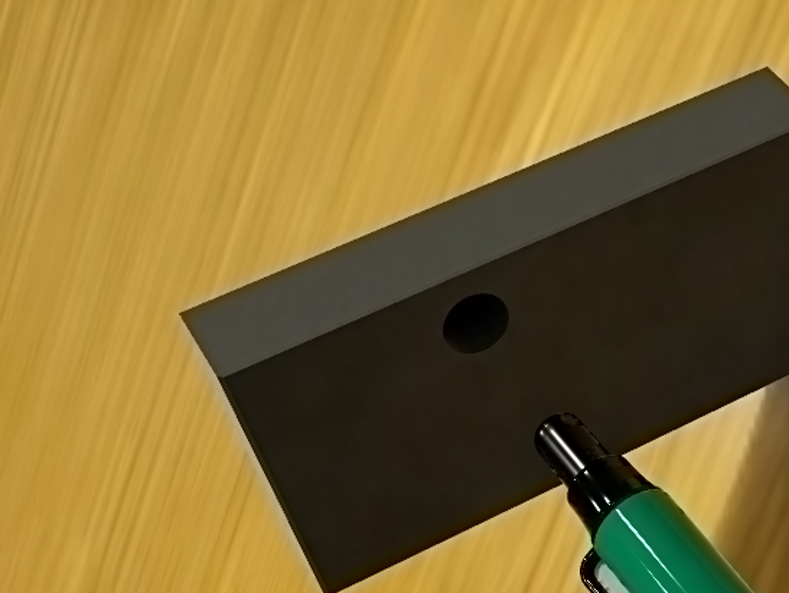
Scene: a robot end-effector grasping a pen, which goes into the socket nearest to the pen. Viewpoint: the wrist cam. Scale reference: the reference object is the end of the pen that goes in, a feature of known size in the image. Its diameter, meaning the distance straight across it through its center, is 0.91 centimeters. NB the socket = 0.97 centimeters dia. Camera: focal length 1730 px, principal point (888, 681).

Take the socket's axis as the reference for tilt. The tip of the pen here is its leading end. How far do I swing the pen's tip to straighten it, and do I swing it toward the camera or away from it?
10°, away from the camera

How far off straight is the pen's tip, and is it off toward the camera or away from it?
10°, toward the camera

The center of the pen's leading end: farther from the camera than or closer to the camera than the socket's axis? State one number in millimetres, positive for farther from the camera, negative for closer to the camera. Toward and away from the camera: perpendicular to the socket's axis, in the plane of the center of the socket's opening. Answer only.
-6.1

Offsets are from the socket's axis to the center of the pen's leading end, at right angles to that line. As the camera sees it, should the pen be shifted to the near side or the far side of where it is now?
the far side

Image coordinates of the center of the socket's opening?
(476, 323)

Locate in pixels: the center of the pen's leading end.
(551, 426)

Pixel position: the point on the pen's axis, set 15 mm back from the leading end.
(617, 505)

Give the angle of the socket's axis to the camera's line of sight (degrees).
42

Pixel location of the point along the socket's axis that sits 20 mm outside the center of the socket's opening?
(540, 408)

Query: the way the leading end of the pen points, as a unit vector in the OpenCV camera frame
[-0.62, -0.70, 0.36]

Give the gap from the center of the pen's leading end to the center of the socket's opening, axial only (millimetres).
29.8

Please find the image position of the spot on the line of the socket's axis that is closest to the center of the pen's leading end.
(573, 452)

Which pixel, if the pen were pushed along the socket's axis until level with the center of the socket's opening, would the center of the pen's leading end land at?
(453, 297)
